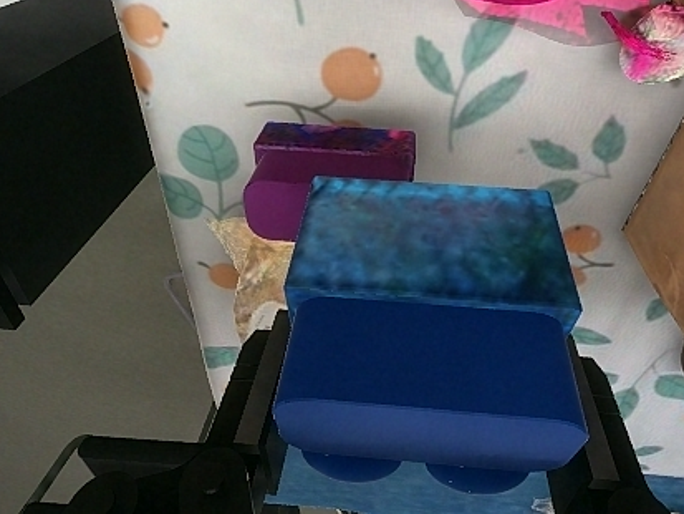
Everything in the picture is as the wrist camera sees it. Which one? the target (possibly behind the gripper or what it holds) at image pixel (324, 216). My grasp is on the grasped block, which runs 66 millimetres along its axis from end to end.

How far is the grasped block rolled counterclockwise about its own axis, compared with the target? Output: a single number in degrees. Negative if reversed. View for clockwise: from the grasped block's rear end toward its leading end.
1

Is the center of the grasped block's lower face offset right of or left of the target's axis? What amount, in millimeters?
33 mm right

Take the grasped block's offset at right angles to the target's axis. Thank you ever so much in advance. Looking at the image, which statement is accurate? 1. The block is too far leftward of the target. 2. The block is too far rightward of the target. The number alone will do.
2

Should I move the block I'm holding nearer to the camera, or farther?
I should move it farther.

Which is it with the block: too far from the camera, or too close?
Too close to the camera, 8 mm.

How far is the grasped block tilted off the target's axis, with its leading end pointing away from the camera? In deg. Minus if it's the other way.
-8

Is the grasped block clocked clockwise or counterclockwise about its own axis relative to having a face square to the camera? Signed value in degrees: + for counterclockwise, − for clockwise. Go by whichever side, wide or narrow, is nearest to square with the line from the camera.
-4

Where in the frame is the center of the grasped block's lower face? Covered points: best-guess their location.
(420, 258)

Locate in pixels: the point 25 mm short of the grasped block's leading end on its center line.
(420, 331)

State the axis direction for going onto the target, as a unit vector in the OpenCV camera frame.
[0.07, -0.58, 0.81]

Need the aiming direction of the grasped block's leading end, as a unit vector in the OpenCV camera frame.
[0.08, -0.69, 0.72]

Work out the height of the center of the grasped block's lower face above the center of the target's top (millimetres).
24

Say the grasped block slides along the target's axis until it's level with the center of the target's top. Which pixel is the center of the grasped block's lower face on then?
(420, 211)

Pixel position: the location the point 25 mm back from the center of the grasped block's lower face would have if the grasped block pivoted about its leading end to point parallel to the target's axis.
(421, 323)
